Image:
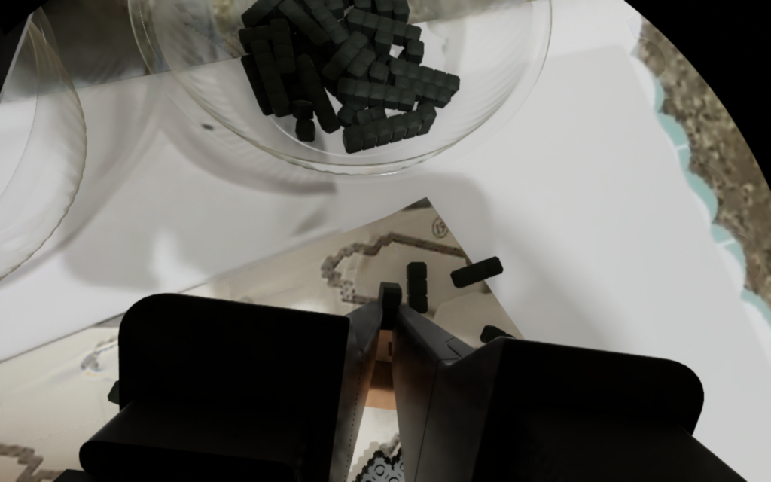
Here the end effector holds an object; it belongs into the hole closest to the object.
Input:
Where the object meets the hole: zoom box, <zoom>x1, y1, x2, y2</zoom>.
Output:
<zoom>330, 270, 440, 380</zoom>
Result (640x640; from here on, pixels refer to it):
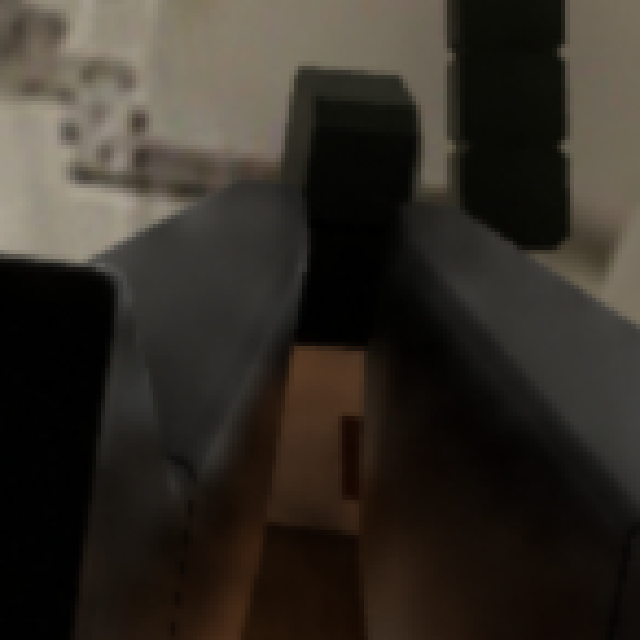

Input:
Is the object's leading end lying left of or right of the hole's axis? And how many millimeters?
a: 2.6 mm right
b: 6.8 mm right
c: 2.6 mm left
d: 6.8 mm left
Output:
d

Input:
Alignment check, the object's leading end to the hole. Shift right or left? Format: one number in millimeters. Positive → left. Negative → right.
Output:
-6.8

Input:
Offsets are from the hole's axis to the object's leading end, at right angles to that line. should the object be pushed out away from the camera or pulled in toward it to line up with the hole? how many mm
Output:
pulled in toward the camera, 1.6 mm

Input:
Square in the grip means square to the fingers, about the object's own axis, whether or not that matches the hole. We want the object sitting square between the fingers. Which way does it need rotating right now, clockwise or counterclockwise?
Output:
It needs rotating clockwise, by 8.5°.

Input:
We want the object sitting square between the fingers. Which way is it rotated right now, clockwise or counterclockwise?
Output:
Right now it's rotated counterclockwise, by 8.5°.

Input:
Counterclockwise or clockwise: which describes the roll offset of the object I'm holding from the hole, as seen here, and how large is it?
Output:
Counterclockwise, 8.6°.

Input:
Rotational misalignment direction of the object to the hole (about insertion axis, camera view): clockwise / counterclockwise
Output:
counterclockwise

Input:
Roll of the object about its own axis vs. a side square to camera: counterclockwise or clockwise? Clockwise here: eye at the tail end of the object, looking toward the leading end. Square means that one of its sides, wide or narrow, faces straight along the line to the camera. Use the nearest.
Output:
counterclockwise
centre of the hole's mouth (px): [413, 464]
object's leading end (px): [326, 325]
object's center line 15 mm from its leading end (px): [362, 99]
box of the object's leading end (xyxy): [264, 292, 385, 360]
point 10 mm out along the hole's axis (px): [439, 316]
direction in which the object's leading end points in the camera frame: [-0.15, 0.97, 0.18]
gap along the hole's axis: 7.2 mm
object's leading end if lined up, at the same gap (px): [432, 357]
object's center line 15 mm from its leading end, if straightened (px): [363, 99]
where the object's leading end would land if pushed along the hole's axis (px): [309, 431]
